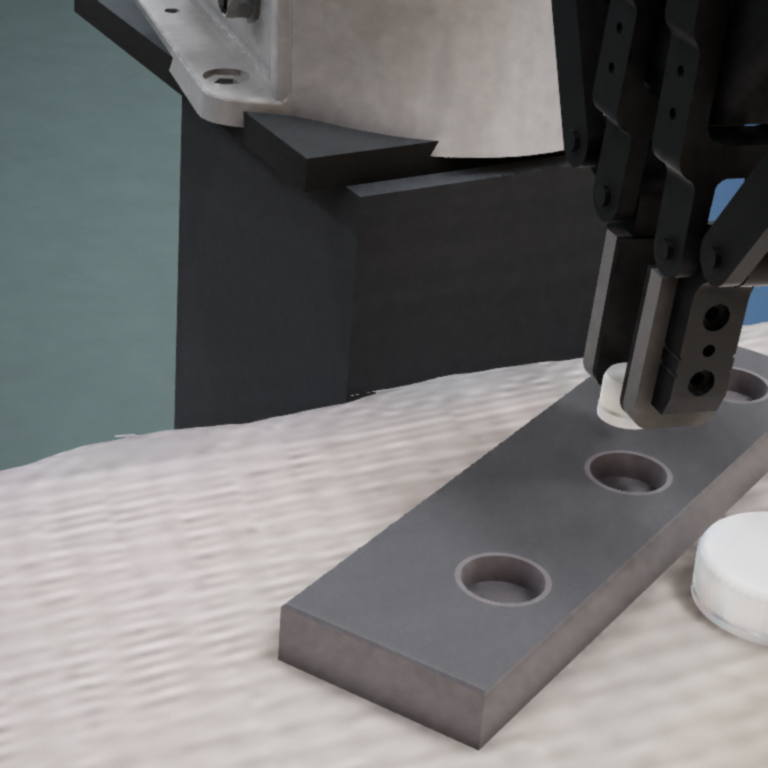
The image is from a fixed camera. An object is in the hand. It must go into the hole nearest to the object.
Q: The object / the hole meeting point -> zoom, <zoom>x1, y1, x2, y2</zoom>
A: <zoom>540, 350, 740, 550</zoom>
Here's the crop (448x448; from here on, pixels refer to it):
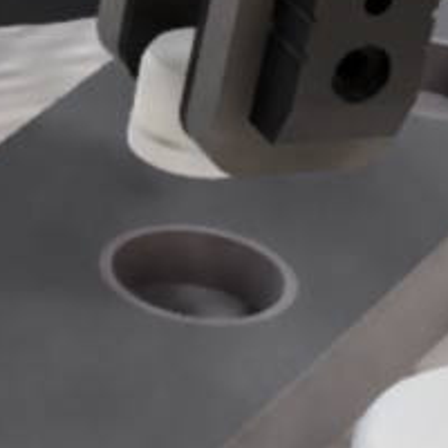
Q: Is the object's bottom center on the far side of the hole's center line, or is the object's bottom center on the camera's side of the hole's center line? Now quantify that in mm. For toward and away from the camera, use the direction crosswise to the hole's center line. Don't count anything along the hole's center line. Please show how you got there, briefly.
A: Bottom at [195, 144], hole at [198, 273]
Gap along the axis ≈ 15.9 mm
Pushed straight in, it lands at [176, 279]
Its miss has a component of 8.3 px towards the camera
Scale that way ≈ 4.68 px/mm
Offset = 8.3 / 4.68 = 1.8 mm
Answer: Camera's side, 1.8 mm
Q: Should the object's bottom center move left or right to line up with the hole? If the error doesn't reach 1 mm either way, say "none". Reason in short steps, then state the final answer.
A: Bottom at [195, 144], hole at [198, 273]
Gap along the axis ≈ 15.9 mm
Pushed straight in, it lands at [176, 279]
Its miss has a component of 21.0 px left
Scale that way ≈ 9.68 px/mm
Offset = 21.0 / 9.68 = 2.2 mm
Answer: Right
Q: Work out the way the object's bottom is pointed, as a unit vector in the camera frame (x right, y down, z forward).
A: [-0.06, 0.89, 0.46]
